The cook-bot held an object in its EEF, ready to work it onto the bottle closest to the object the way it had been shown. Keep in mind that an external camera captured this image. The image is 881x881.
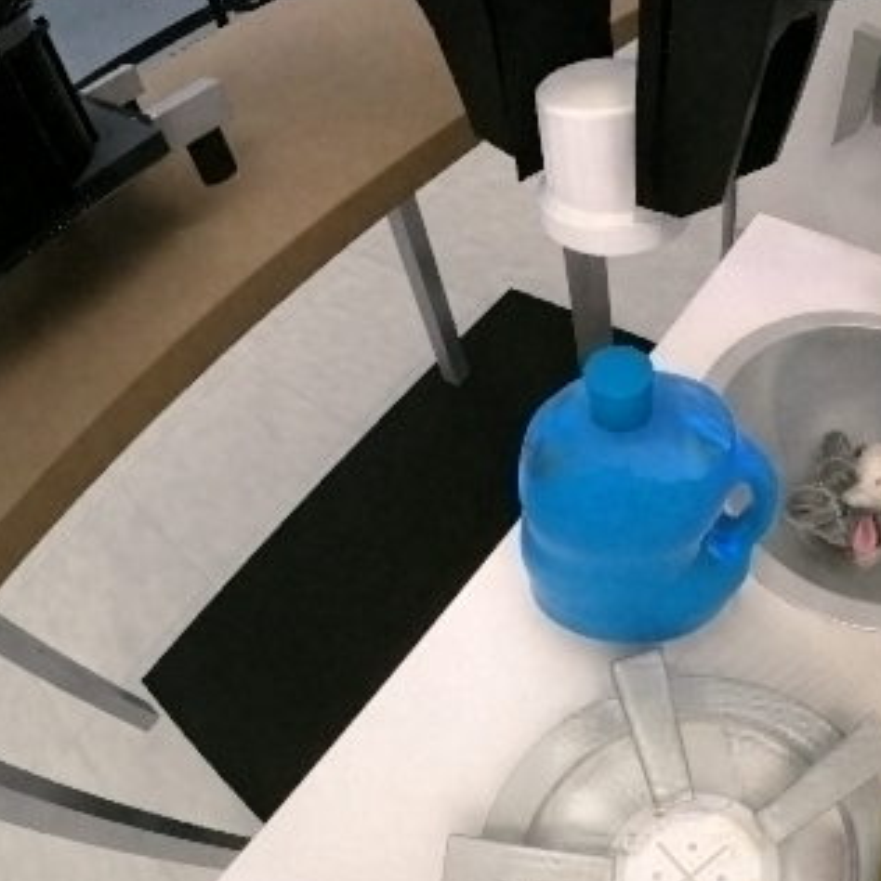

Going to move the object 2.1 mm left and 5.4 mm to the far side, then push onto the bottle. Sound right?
Yes. It's already straight, so go ahead.
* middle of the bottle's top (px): (618, 369)
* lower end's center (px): (618, 209)
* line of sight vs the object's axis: 55 deg
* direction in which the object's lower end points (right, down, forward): [0.18, 0.58, 0.79]
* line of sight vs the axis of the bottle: 43 deg
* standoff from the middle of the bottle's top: 45.0 mm
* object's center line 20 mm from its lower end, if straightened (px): (608, 100)
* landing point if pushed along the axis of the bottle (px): (629, 388)
